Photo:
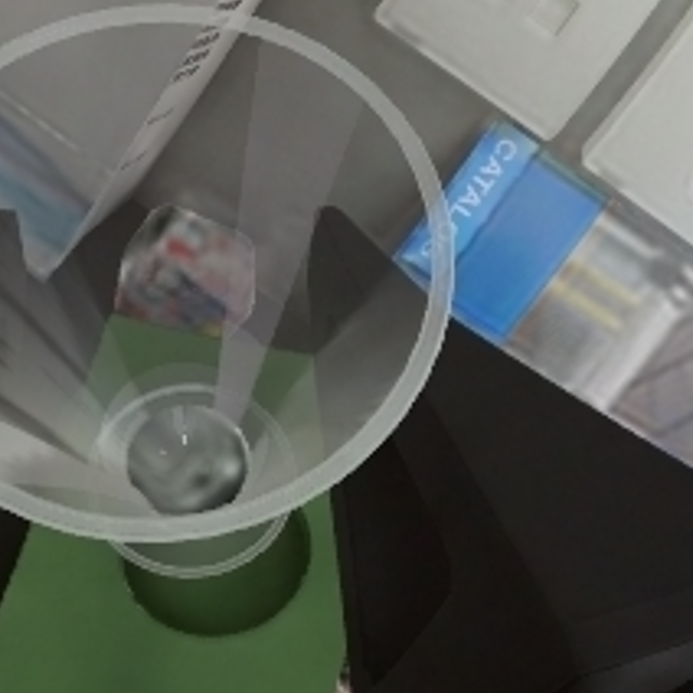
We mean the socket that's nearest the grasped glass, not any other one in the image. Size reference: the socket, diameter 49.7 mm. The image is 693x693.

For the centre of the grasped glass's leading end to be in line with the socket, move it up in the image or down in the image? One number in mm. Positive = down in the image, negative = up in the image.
12.5
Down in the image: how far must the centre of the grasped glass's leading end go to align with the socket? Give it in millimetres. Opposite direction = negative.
12.5
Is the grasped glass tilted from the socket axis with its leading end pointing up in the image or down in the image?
Up
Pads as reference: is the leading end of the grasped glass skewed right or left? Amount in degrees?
2° right
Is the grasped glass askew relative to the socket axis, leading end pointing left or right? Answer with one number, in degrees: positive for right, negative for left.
0
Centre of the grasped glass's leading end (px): (190, 479)
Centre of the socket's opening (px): (214, 547)
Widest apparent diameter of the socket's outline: 195 px
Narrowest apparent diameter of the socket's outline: 174 px
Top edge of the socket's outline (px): (210, 461)
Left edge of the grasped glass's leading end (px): (85, 480)
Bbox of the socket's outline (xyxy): [117, 460, 311, 636]
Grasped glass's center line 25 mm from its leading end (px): (187, 463)
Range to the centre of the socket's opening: 22.9 cm
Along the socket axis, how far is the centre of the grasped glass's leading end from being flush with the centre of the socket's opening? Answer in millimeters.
Can't tell exactly when looking along the axis: probably 19 to 43 mm. A side view would settle it.
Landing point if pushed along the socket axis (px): (194, 504)
